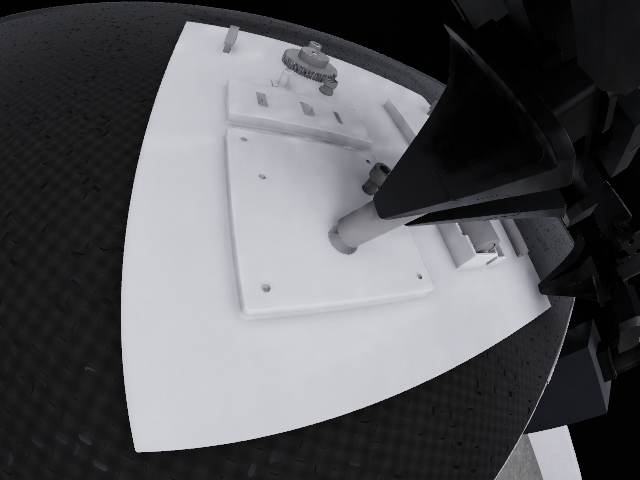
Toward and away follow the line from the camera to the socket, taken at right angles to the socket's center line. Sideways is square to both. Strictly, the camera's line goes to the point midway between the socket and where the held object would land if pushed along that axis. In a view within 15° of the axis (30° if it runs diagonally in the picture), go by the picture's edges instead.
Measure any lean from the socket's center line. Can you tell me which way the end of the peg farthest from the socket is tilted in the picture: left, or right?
Right

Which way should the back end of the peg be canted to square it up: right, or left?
It should be canted left.

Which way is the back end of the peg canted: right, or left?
It's canted right.
